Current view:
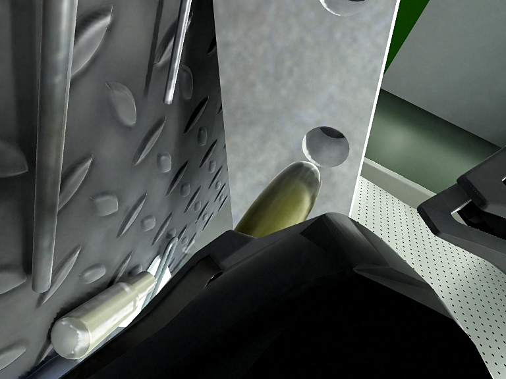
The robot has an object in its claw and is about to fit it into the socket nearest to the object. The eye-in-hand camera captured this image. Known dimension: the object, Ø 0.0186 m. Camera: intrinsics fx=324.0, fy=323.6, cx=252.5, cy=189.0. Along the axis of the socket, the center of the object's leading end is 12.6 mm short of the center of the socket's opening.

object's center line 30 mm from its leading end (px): (272, 221)
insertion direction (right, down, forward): [0.38, -0.59, 0.71]
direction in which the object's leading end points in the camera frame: [0.50, -0.60, 0.62]
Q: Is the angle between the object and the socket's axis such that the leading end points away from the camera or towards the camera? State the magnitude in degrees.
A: towards, 6°
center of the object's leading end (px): (307, 171)
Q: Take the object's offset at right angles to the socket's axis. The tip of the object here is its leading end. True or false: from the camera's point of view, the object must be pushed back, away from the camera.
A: False
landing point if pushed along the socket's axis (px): (315, 155)
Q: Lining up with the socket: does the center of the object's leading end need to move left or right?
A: right
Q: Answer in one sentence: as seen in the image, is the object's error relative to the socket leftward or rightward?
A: Its error is leftward.
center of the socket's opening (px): (325, 147)
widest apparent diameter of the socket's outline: 48 px
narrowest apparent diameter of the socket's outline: 41 px
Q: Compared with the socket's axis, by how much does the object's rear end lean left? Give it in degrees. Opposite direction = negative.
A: +7
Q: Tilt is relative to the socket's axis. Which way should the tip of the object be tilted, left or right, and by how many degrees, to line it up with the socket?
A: Left, 7 degrees
